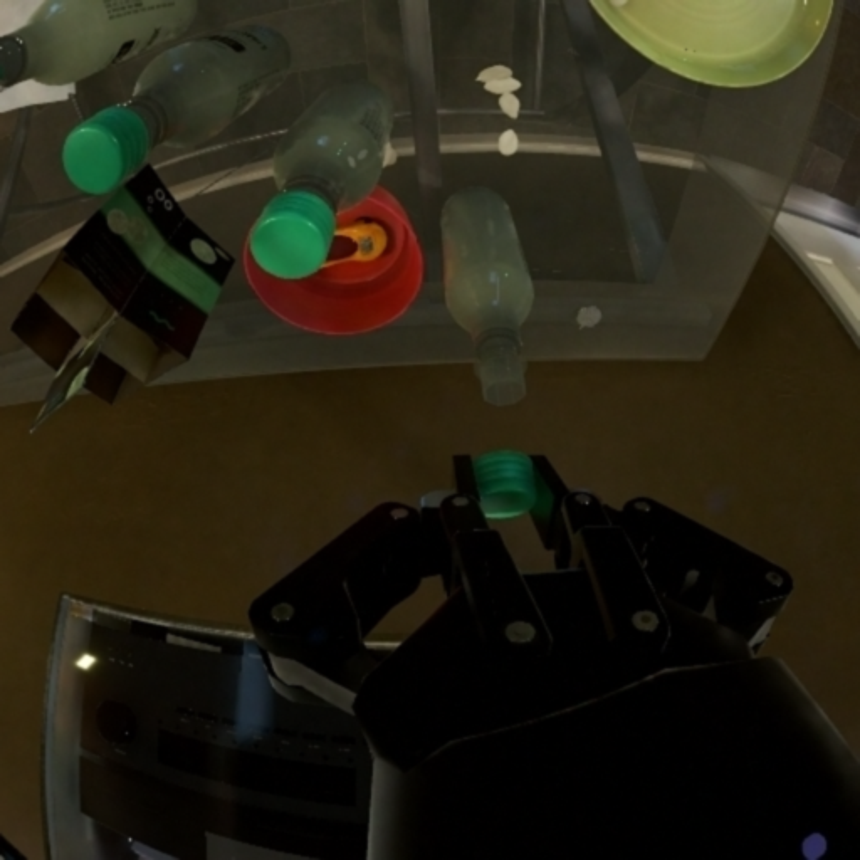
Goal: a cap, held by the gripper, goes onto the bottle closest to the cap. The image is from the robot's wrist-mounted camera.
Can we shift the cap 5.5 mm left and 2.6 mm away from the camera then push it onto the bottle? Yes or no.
No. That move goes the wrong way. Shift the cap 5.5 mm right and 2.6 mm away from the camera. Then push it straight on.
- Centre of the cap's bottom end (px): x=500, y=466
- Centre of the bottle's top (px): x=504, y=392
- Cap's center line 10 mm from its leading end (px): x=502, y=489
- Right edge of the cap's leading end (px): x=532, y=462
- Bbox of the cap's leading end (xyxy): [467, 449, 532, 482]
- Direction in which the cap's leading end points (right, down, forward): [-0.01, -0.82, 0.57]
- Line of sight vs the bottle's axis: 52.9°
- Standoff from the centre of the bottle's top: 37.8 mm
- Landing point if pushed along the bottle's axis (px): x=491, y=390
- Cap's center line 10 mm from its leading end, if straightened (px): x=502, y=490
